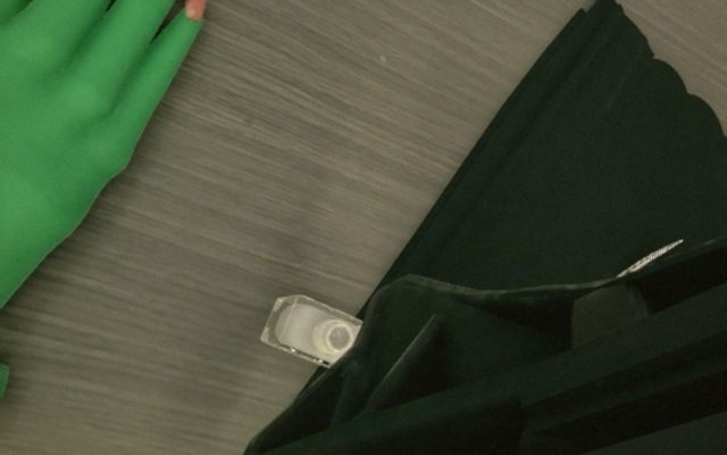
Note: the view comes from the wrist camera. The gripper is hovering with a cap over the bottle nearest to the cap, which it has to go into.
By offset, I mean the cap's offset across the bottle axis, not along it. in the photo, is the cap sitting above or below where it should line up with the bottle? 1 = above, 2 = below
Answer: 1
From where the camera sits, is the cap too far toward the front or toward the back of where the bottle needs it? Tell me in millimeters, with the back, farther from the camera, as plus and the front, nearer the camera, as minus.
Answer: +4.0 mm
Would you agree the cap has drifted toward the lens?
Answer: No
